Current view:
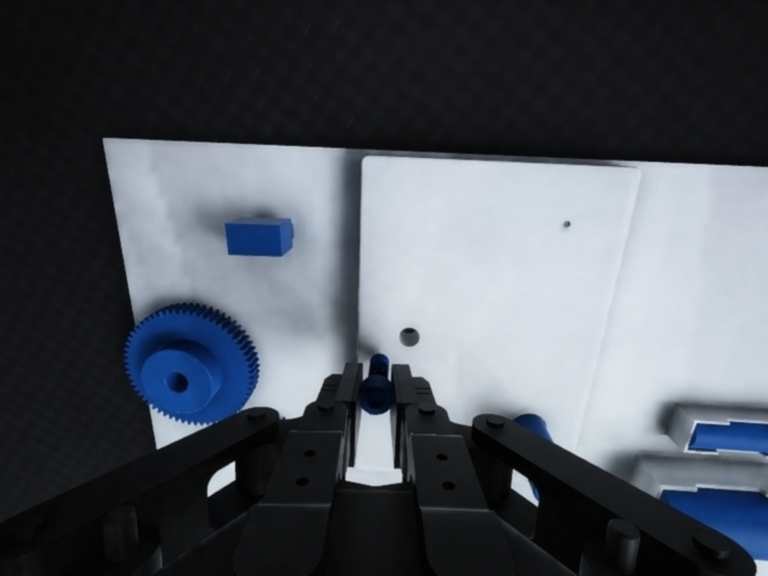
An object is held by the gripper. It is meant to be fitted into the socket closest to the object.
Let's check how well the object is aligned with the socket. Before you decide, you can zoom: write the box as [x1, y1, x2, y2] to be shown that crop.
[300, 290, 440, 430]
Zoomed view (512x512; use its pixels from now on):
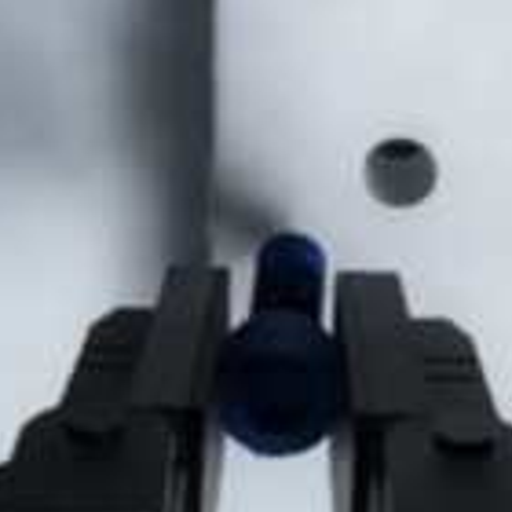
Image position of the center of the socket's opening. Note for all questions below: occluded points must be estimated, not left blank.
(399, 173)
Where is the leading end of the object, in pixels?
(291, 261)
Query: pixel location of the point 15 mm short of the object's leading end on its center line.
(284, 332)
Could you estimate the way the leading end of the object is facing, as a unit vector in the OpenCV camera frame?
[0.04, -0.34, 0.94]
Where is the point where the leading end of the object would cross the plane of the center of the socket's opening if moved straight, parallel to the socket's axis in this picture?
(294, 240)
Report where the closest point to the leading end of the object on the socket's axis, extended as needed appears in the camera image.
(399, 193)
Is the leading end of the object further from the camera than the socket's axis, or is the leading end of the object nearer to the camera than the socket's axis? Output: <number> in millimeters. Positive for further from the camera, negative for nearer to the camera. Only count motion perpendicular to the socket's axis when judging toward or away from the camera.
9.9
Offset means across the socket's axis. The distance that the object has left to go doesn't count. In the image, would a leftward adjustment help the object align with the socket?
No
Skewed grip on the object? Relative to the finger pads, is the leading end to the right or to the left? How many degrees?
2.6 degrees right
